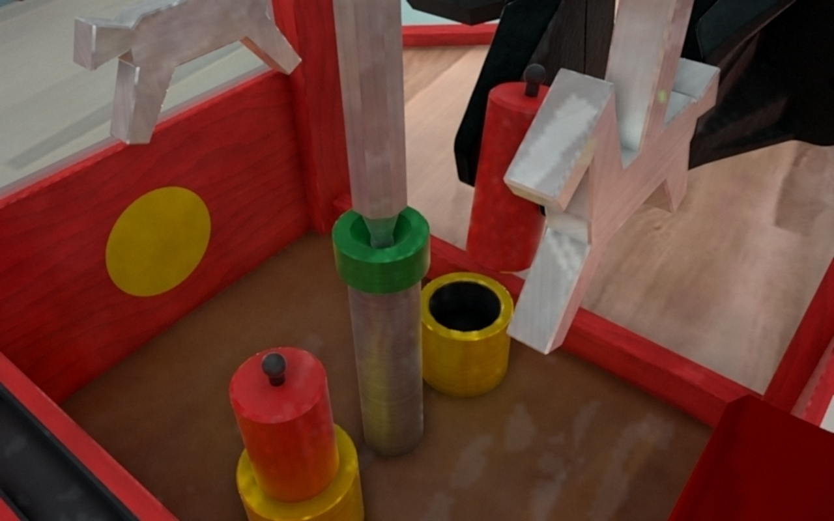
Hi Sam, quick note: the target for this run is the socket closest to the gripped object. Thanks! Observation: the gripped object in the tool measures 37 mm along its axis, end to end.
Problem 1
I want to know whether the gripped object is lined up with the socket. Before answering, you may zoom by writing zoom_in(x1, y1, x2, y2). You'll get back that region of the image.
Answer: zoom_in(350, 0, 740, 390)
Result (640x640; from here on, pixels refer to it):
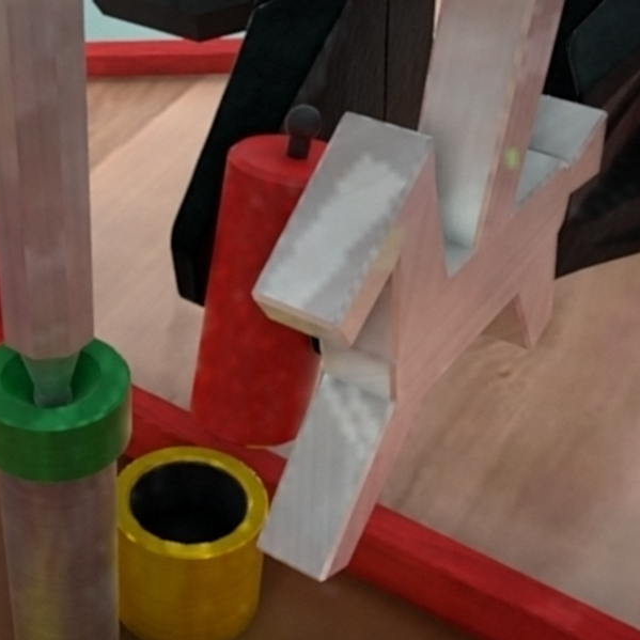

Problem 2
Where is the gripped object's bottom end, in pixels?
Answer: (247,417)

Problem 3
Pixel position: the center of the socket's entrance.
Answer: (188,498)

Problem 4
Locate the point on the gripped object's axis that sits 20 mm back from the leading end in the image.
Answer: (276,263)

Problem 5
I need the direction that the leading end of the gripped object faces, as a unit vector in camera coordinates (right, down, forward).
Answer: [-0.09, 0.83, 0.55]

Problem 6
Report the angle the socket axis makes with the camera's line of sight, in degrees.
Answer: 45

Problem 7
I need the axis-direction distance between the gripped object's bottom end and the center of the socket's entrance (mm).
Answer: 13.8

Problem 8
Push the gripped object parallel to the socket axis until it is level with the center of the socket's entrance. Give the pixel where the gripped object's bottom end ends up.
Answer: (240,500)

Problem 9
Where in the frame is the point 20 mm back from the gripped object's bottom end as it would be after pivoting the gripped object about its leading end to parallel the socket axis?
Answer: (259,275)

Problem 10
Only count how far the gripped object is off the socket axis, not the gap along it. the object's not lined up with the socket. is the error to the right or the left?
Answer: to the right

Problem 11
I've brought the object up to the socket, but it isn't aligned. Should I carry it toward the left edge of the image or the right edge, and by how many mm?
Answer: The left edge, 6.5 mm

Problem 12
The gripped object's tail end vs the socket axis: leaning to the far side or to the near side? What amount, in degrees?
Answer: 9 degrees to the far side

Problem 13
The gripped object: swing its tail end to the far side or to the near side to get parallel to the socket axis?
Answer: Near side

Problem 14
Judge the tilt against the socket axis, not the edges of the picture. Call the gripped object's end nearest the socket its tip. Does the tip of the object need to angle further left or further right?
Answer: Further right

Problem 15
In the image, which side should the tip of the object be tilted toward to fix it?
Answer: Right

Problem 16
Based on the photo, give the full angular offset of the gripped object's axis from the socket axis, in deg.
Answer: 10
